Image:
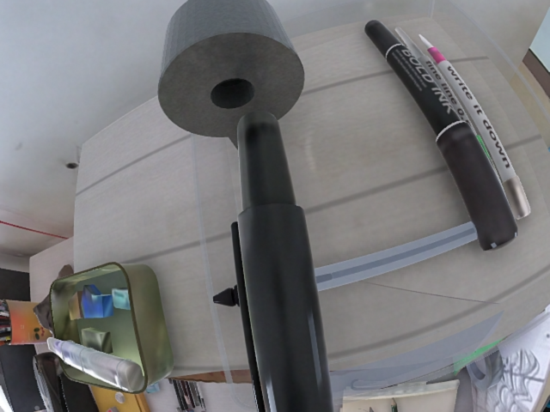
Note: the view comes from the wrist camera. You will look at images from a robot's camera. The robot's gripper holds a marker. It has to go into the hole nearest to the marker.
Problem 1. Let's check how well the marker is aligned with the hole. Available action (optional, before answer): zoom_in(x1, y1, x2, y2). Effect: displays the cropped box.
zoom_in(60, 10, 360, 310)
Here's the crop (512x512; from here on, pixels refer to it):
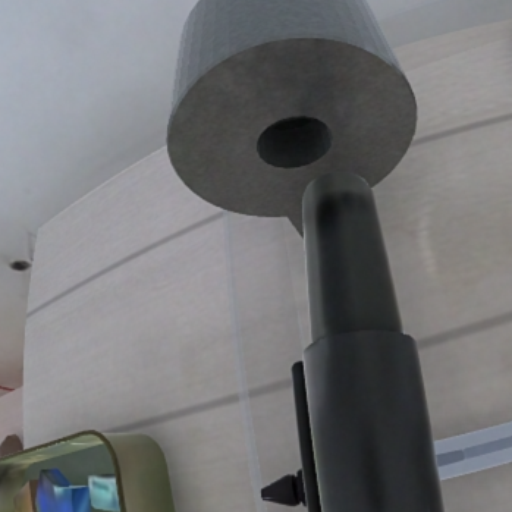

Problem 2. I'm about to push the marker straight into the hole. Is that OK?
No. Swing the marker's back end 4° right and 2° farther from the camera, pivoting on its leading end. Shift the marker 5.9 mm left and 4.2 mm closer to the camera. Then guide it straight in.

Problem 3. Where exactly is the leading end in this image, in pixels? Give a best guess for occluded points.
(336, 187)

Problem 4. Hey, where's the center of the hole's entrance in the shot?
(294, 143)

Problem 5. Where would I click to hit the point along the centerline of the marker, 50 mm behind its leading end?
(376, 471)

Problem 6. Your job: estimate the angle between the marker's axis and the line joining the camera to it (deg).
49°

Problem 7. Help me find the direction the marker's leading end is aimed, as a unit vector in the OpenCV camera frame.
[-0.14, -0.92, 0.36]

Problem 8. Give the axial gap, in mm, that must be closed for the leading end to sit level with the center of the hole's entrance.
9.6 mm

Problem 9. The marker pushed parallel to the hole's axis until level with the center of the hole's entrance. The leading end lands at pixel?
(327, 151)

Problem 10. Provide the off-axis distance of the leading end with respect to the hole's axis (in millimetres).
7.2 mm
